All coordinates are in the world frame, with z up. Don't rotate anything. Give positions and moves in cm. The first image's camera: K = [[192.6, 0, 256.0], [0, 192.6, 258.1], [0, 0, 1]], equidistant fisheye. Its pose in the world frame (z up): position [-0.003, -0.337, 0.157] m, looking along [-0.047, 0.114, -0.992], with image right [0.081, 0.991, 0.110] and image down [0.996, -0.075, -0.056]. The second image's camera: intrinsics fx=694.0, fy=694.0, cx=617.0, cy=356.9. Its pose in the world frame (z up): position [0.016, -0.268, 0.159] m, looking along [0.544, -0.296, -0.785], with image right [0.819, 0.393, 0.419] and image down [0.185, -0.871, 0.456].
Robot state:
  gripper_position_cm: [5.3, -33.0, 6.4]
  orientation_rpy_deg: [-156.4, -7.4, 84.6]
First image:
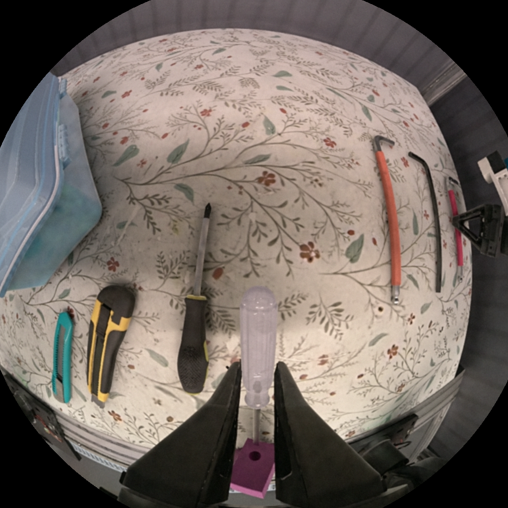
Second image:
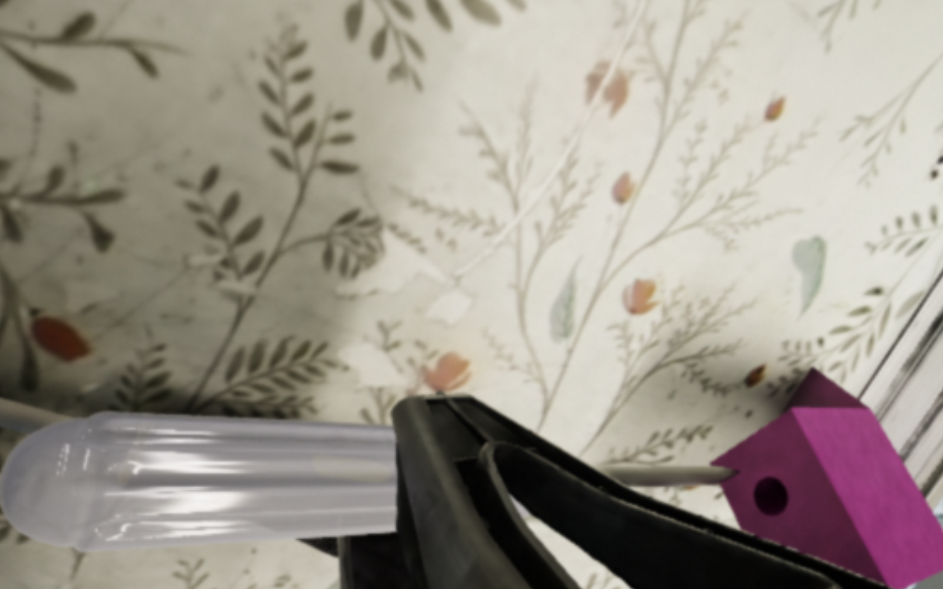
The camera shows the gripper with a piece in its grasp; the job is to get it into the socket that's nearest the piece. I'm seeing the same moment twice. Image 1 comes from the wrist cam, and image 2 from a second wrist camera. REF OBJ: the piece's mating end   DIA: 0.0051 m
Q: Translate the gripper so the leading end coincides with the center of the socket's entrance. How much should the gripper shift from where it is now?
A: [1.3, -0.3, 0.4]
